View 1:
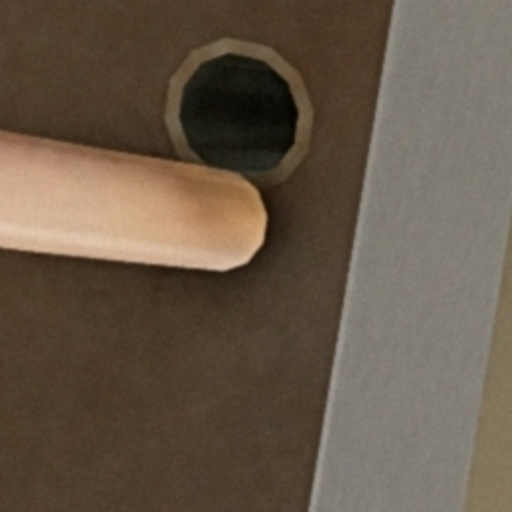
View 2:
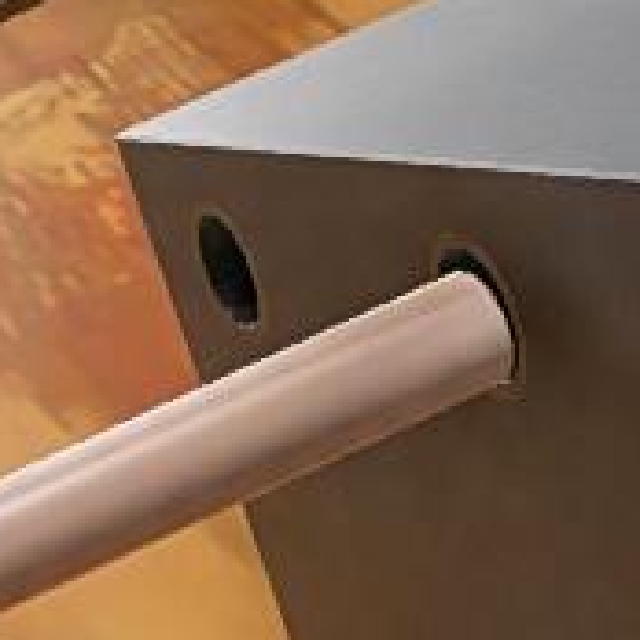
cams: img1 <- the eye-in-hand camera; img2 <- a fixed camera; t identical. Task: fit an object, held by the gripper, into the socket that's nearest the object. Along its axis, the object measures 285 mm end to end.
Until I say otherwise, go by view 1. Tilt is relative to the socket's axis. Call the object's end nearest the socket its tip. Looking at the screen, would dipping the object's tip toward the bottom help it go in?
No
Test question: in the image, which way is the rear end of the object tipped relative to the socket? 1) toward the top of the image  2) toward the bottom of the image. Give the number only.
1
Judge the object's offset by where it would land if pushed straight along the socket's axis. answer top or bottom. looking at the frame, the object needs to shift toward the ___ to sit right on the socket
top
